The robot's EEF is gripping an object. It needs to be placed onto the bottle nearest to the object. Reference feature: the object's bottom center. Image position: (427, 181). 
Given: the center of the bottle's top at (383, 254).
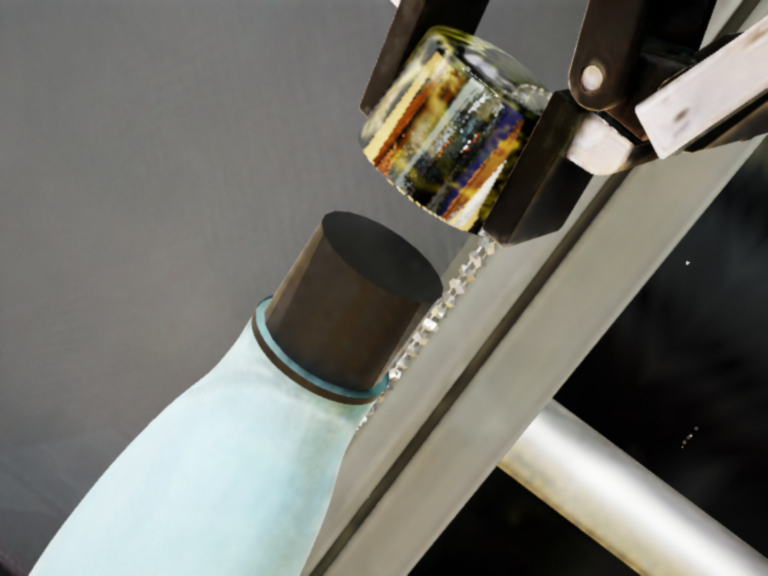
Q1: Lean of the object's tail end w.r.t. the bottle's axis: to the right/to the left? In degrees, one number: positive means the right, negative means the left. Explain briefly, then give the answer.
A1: Bottom at (427, 181)
30 mm back along its center line: (507, 74)
If it were straight, that would be at (501, 70)
The difference has a component of 7.8 px to the right
At about 4.63 px/mm, that's 7.8 / 4.63 = 1.7 mm
Its tail end leans asin(1.7 / 30) = 3° that way, so its bottom points to the left
Final answer: 3
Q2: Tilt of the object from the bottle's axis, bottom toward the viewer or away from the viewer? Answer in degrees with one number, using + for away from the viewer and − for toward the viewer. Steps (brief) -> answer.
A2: Bottom at (427, 181)
30 mm back along its center line: (507, 74)
If it were straight, that would be at (501, 70)
The difference has a component of 0.6 px away from the viewer
At about 0.87 px/mm, that's 0.6 / 0.87 = 0.7 mm
Its tail end leans asin(0.7 / 30) = 1° that way, so its bottom points toward the viewer
Final answer: -1
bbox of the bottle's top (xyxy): [321, 210, 444, 302]
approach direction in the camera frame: [-0.51, 0.76, 0.41]
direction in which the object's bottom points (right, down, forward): [-0.56, 0.73, 0.38]
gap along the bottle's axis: 20.9 mm
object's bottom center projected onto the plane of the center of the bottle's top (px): (380, 252)
